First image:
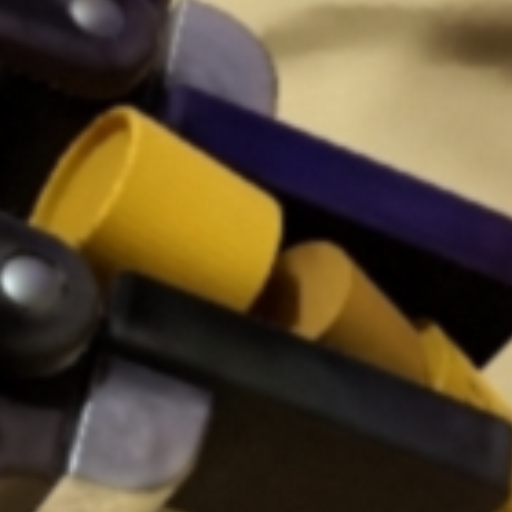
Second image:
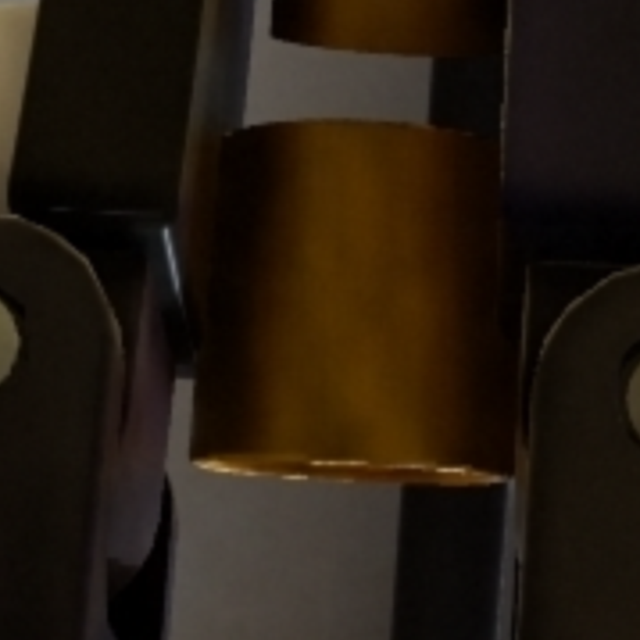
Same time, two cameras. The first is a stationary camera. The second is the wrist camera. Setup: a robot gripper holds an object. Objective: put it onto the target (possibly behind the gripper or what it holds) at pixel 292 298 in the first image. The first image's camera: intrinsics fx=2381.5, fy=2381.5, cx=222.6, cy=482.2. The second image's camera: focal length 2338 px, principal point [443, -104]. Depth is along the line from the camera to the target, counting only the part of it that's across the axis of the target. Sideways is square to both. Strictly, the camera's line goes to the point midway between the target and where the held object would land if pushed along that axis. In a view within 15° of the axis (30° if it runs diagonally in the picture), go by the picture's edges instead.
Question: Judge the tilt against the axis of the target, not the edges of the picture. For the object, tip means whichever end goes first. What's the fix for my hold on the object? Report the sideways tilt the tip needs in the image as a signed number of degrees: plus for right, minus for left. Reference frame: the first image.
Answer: -13°
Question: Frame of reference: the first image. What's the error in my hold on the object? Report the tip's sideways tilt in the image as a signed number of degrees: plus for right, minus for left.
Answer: 13°
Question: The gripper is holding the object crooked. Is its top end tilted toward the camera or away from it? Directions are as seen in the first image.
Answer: away
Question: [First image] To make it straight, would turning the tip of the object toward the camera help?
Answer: No
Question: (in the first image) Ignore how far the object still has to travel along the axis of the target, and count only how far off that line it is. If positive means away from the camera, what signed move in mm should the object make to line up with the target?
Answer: -2 mm
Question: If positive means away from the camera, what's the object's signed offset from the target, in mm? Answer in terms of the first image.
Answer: +2 mm
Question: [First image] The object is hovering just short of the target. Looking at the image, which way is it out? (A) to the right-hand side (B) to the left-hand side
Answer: B
